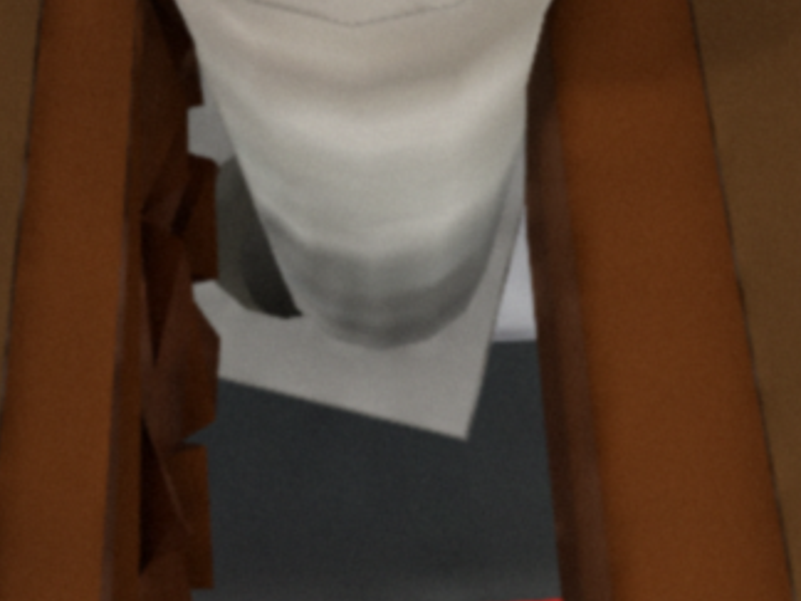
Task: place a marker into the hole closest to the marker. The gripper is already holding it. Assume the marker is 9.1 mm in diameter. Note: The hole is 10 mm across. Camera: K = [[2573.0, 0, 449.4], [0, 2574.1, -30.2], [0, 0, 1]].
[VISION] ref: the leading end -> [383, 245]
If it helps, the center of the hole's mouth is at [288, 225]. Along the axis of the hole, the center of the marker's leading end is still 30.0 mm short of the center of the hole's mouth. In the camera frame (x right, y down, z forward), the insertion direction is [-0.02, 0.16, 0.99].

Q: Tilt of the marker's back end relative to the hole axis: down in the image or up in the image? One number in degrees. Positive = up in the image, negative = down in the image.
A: 4
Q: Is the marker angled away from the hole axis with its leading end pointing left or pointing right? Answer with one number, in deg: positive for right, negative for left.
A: 0
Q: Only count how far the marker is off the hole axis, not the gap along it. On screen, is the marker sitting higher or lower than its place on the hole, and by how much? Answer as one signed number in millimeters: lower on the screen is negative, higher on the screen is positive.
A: -2.6 mm
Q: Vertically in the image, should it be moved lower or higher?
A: Higher
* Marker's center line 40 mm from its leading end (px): [373, 62]
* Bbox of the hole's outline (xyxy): [198, 134, 378, 318]
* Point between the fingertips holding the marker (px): [368, 43]
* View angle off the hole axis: 4°
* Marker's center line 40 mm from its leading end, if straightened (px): [375, 173]
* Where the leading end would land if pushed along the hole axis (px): [385, 273]
